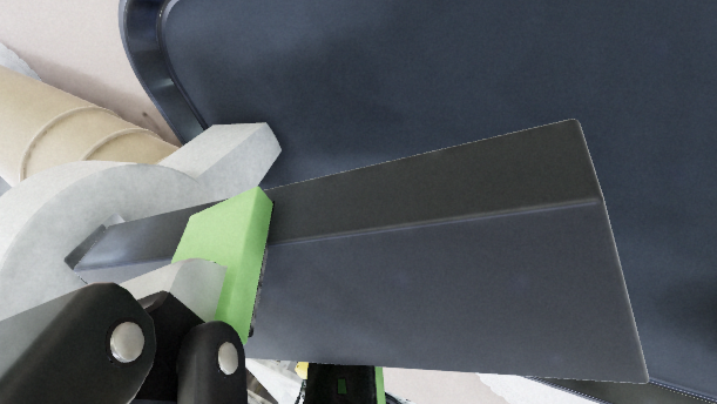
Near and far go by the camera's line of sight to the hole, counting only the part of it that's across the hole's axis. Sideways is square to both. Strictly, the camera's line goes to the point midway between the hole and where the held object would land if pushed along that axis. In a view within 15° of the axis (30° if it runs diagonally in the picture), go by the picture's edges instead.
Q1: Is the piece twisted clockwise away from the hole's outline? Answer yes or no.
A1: No
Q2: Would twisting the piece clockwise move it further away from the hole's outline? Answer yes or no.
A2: No
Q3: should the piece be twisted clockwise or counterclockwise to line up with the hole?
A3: clockwise
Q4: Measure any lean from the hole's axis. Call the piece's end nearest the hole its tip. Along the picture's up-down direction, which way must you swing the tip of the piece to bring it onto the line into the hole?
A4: Upward
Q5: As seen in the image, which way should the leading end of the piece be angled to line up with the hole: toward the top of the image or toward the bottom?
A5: top
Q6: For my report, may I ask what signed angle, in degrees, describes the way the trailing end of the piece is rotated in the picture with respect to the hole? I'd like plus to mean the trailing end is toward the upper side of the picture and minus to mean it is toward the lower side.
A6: +15°
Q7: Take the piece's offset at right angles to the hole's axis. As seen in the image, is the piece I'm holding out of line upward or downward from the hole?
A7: downward
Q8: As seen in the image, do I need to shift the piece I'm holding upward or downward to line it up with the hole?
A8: upward
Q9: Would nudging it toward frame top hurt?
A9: No
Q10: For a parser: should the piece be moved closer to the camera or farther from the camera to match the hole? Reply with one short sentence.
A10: It should be moved farther from the camera.
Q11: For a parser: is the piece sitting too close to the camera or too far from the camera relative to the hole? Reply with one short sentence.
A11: It is too close to the camera.
